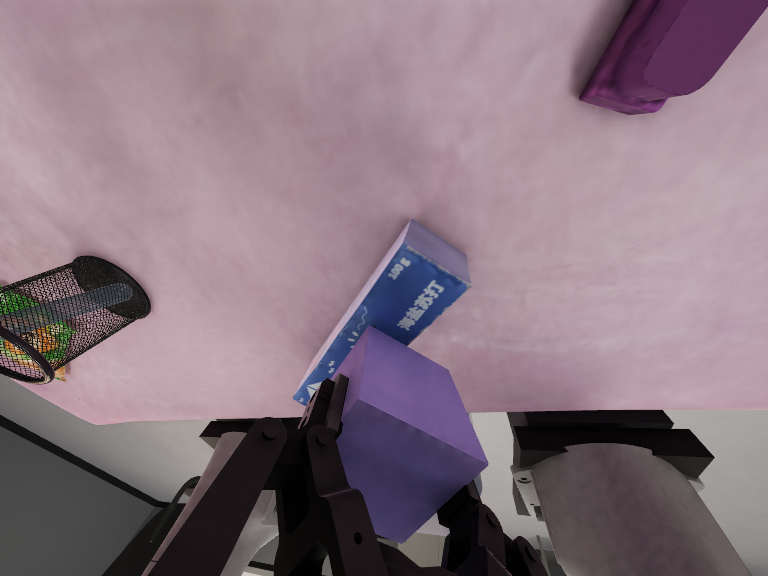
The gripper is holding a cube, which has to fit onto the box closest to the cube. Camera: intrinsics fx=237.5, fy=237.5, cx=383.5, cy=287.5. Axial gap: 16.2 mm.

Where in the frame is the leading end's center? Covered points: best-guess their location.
(383, 381)
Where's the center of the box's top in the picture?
(356, 359)
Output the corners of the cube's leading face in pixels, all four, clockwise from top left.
(370, 322), (448, 369), (395, 431), (320, 393)
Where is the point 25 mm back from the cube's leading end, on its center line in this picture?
(383, 407)
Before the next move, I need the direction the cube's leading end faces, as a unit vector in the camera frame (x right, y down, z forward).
[-0.01, -0.30, 0.95]
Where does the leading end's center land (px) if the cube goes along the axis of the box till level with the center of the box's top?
(386, 364)
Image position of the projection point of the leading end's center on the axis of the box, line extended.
(351, 375)
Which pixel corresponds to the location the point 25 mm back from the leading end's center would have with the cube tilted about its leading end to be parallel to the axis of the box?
(377, 414)
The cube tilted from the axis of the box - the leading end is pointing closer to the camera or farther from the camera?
farther
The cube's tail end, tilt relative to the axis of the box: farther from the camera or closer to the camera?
closer
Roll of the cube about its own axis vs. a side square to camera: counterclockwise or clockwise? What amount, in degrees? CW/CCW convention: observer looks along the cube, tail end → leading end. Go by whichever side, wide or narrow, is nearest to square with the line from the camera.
34 deg clockwise
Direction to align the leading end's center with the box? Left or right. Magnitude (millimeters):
24.4 mm left
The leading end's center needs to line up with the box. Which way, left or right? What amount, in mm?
24.4 mm left
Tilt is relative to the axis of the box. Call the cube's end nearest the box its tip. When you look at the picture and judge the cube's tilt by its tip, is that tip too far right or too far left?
The tip is too far left.
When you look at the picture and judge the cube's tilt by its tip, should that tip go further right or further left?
The tip should go further right.
